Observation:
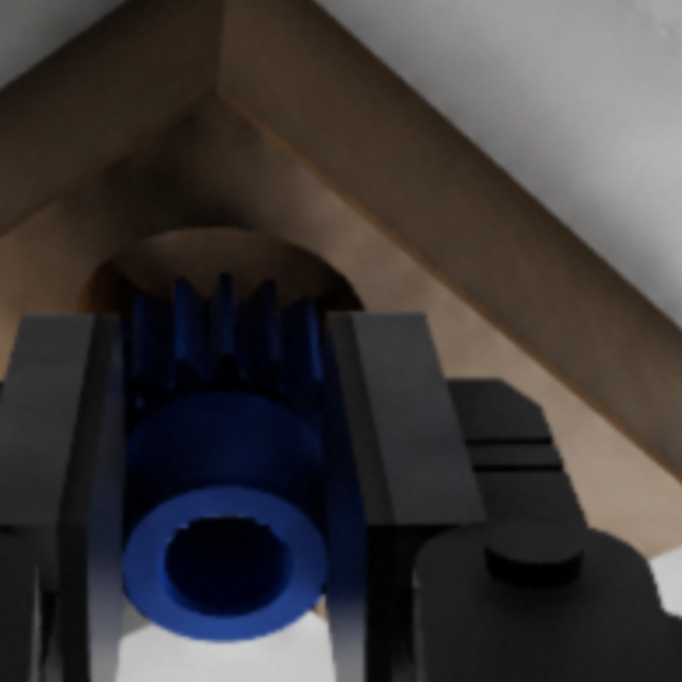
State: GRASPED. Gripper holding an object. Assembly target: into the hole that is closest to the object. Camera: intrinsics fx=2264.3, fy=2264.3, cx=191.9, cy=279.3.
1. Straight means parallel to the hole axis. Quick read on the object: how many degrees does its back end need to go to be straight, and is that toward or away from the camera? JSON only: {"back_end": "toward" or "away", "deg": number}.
{"back_end": "away", "deg": 13}

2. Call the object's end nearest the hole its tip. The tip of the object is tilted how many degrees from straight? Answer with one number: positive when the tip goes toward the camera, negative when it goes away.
-13°

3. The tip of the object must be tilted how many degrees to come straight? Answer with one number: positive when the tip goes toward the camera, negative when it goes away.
+13°

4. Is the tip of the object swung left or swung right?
It's swung left.
